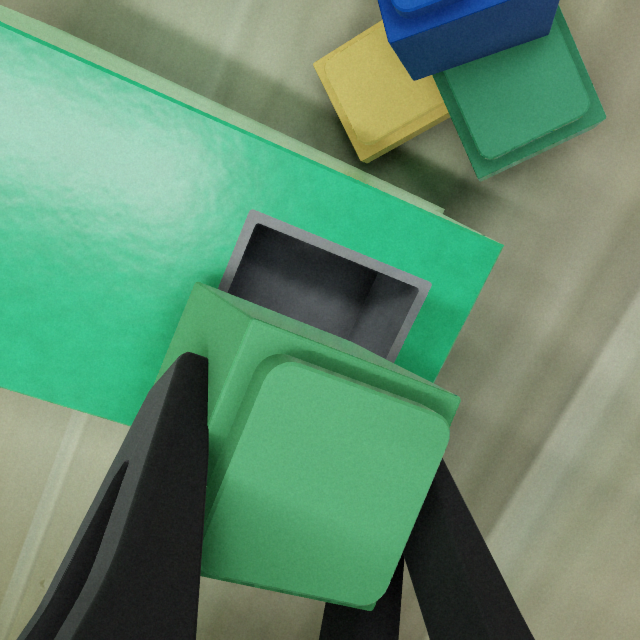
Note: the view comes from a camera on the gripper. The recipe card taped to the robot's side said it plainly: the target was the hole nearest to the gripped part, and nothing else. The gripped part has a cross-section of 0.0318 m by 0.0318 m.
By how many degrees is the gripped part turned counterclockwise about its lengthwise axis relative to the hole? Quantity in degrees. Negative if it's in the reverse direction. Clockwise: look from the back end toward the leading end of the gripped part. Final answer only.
-2
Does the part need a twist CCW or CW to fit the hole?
It needs a 2° twist CCW.
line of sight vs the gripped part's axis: 21°
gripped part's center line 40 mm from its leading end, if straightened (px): (259, 531)
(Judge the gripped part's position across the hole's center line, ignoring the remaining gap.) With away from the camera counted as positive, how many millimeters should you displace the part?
-6.0 mm
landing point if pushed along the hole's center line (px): (242, 382)
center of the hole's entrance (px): (305, 337)
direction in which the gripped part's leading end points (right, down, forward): [-0.35, -0.17, 0.92]
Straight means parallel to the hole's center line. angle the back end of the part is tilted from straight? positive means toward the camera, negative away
+6°
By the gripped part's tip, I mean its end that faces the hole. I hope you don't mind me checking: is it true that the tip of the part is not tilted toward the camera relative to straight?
Yes
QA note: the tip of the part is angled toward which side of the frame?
Left
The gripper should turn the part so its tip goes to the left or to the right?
So the tip goes to the right.
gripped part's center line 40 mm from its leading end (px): (322, 482)
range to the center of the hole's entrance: 12.2 cm
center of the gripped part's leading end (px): (243, 393)
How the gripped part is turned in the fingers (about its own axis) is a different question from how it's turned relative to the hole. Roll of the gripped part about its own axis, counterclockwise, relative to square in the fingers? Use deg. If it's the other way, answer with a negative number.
0
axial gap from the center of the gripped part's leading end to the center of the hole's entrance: 5.0 mm
